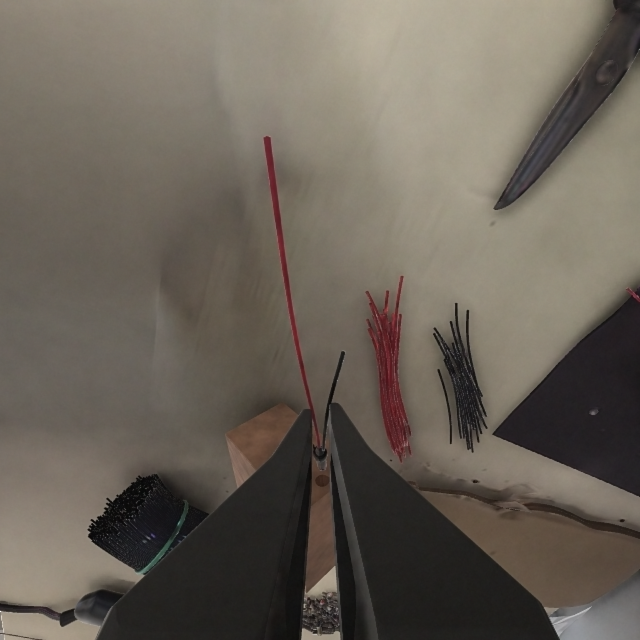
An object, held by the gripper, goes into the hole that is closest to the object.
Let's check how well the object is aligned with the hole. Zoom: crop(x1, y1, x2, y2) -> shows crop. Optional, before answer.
crop(270, 420, 420, 570)
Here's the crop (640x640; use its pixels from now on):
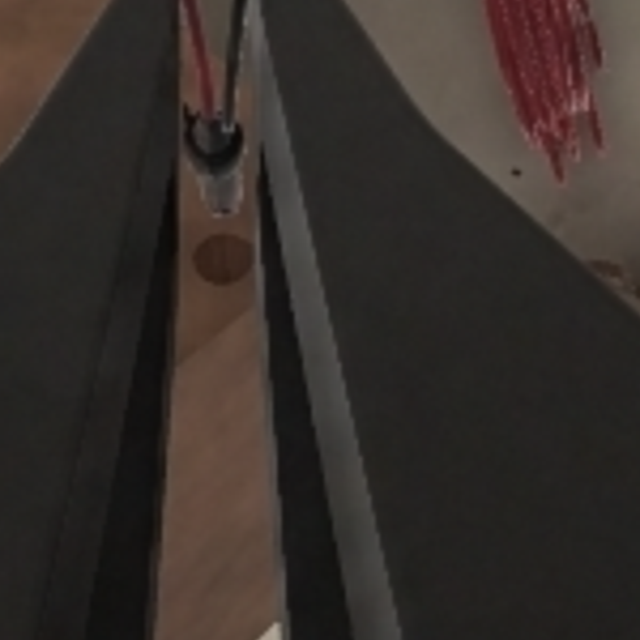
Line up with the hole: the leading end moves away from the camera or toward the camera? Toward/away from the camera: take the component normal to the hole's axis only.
Away
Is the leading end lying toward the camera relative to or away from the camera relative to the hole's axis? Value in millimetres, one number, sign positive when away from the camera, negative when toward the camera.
-9.0
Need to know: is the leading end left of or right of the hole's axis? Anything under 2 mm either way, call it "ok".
ok
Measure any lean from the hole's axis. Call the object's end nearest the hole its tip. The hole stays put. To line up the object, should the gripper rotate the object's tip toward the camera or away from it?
Rotate the tip 19° toward the camera.
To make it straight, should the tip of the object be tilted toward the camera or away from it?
The tip should be tilted 19° toward the camera.
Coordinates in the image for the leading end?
(222, 201)
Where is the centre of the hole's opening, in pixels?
(226, 258)
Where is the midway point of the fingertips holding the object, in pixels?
(216, 4)
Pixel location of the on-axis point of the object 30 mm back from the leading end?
(204, 52)
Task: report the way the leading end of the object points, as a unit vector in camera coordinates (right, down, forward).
[0.06, 0.71, 0.70]
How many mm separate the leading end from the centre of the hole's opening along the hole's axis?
18.7 mm
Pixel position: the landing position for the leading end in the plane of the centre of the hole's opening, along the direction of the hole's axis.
(233, 333)
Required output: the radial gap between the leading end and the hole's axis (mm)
9.0 mm
